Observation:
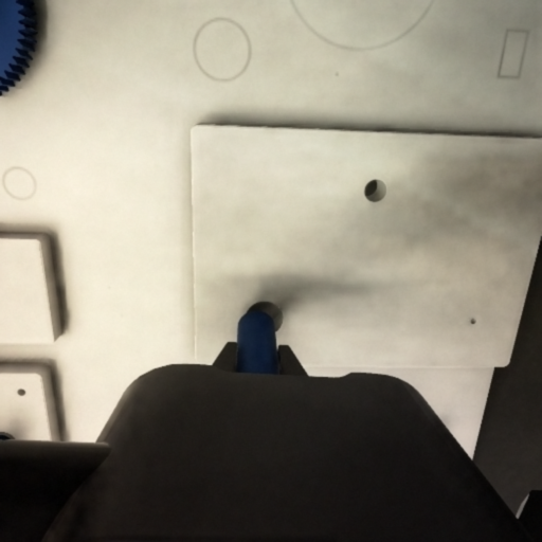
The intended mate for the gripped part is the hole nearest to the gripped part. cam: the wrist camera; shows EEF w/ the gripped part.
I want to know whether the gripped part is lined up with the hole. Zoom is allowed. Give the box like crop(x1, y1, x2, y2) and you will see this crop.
crop(210, 290, 330, 410)
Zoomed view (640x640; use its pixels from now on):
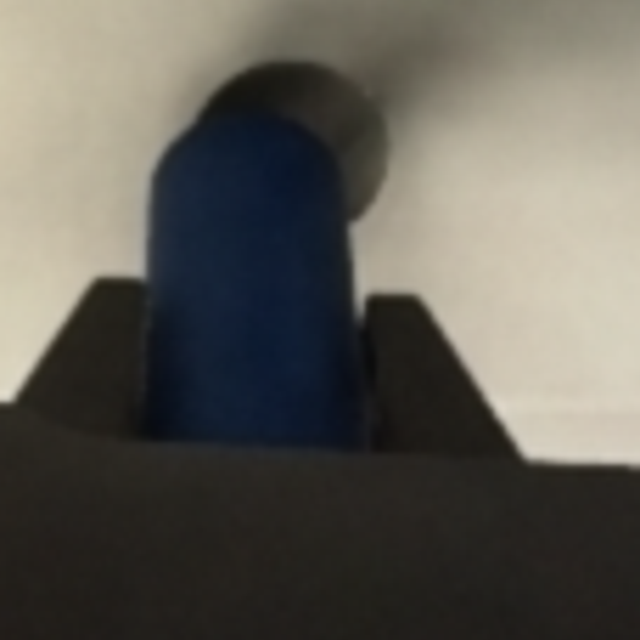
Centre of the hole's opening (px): [289, 154]
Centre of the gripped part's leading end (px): [247, 193]
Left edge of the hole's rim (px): [189, 160]
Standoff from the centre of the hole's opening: 3 mm
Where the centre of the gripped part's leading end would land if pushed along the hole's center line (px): [246, 176]
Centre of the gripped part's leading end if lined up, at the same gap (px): [291, 171]
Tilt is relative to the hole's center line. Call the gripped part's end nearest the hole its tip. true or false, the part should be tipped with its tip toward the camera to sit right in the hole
false
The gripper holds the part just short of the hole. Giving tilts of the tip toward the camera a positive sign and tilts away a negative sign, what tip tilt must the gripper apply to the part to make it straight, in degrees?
-6°
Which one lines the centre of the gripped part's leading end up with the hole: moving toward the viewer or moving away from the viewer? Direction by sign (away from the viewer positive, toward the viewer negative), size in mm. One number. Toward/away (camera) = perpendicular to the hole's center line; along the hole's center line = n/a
-2
